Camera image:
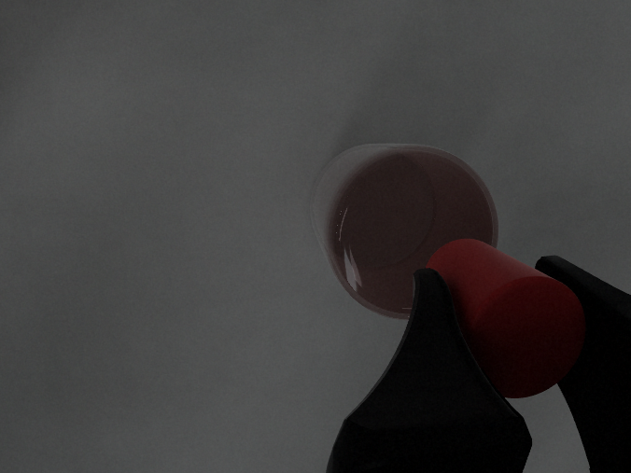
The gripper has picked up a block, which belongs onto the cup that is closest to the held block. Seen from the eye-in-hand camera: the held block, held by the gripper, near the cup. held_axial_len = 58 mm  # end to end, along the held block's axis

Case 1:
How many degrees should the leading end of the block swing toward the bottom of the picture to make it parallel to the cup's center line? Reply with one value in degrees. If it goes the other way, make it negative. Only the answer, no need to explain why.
-2
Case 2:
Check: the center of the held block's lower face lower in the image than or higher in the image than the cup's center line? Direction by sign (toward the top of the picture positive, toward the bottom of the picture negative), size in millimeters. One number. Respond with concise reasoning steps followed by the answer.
Leading end at x=464, y=280, cup at x=420, y=238
Gap along the axis ≈ 3.4 mm
Pushed straight on, it lands at x=460, y=277
Its miss has a component of 41.3 px toward the bottom of the picture
Scale that way ≈ 2.96 px/mm
Offset = 41.3 / 2.96 = 14.0 mm
Final answer: -14.0
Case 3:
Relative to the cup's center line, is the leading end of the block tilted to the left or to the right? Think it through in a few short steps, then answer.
Leading end at x=464, y=280
50 mm back along its center line: x=515, y=328
If it were straight, that would be at x=538, y=334
The difference has a component of 23.0 px to the left
At about 3.9 px/mm, that's 23.0 / 3.9 = 5.9 mm
Its rear end leans asin(5.9 / 50) = 7° that way, so its leading end points to the right
Final answer: Right
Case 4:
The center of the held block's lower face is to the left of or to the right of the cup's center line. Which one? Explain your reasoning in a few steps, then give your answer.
Leading end at x=464, y=280, cup at x=420, y=238
Gap along the axis ≈ 3.4 mm
Pushed straight on, it lands at x=460, y=277
Its miss has a component of 41.2 px to the right
Scale that way ≈ 2.91 px/mm
Offset = 41.2 / 2.91 = 14.2 mm
Final answer: Right
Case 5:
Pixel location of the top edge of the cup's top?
x=421, y=152
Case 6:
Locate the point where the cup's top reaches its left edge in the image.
x=334, y=241
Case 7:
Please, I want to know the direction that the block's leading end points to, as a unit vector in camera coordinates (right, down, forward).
[-0.03, 0.03, 1.00]
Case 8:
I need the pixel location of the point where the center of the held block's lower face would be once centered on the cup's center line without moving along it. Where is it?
x=423, y=240
